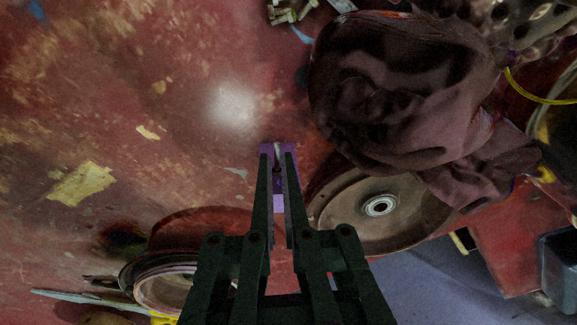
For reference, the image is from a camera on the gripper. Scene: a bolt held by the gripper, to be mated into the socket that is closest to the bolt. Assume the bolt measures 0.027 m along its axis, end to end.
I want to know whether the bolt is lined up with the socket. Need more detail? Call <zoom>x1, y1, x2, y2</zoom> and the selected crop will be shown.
<zoom>230, 110, 330, 210</zoom>
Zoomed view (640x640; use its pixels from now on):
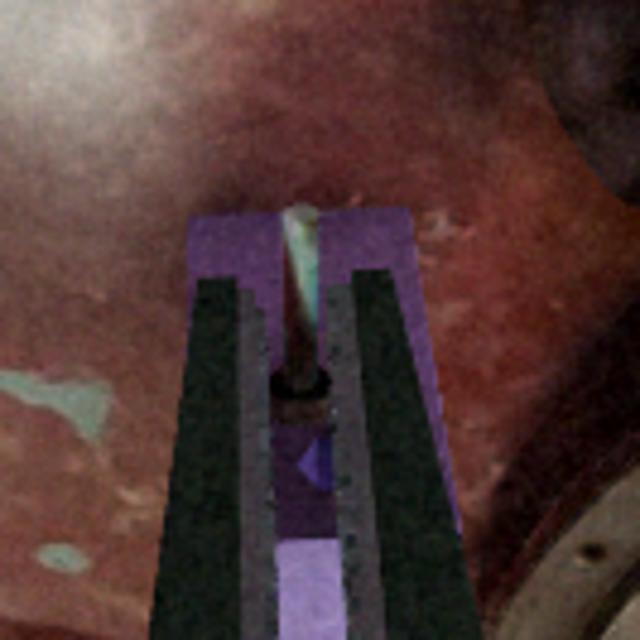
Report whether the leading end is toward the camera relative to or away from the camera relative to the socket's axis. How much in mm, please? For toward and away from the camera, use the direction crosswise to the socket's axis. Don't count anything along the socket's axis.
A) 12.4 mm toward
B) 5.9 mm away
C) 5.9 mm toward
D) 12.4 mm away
C
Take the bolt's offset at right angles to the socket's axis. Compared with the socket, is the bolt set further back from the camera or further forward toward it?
Further forward
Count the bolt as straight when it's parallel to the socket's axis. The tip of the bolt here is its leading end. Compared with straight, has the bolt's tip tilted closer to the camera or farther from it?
Closer to the camera.
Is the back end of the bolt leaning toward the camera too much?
No
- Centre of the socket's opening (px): (337, 462)
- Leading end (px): (300, 408)
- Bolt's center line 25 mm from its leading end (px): (294, 227)
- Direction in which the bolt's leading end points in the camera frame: [0.00, 0.84, 0.55]
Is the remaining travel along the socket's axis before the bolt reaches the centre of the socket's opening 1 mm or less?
No
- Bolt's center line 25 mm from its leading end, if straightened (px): (295, 242)
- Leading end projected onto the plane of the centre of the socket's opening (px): (302, 496)
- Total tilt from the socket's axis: 7 degrees
